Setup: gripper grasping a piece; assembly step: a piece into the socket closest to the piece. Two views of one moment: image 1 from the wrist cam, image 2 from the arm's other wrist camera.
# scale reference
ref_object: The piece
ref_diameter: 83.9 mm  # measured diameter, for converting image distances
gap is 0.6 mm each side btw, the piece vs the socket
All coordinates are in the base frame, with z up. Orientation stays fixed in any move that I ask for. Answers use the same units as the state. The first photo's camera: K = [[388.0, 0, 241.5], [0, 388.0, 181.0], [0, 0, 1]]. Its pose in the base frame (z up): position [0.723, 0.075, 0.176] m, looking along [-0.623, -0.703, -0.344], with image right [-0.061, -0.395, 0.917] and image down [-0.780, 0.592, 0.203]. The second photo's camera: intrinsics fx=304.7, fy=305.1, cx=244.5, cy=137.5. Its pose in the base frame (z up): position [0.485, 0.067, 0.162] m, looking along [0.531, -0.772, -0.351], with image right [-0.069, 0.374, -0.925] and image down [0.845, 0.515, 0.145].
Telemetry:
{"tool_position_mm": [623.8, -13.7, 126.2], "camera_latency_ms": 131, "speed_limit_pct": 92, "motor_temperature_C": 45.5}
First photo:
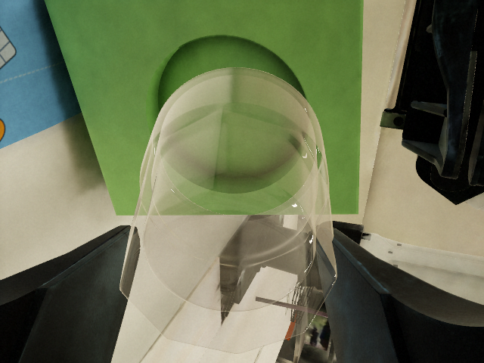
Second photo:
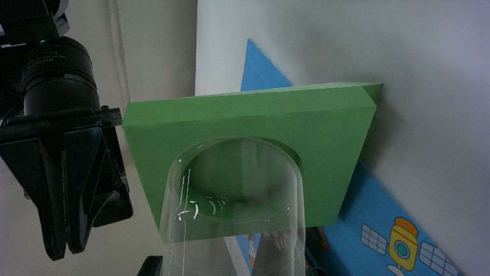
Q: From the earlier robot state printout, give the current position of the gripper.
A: [623.8, -13.7, 126.2]
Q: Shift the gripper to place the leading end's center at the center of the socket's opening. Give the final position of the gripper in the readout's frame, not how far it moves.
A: [632.9, -23.8, 115.6]
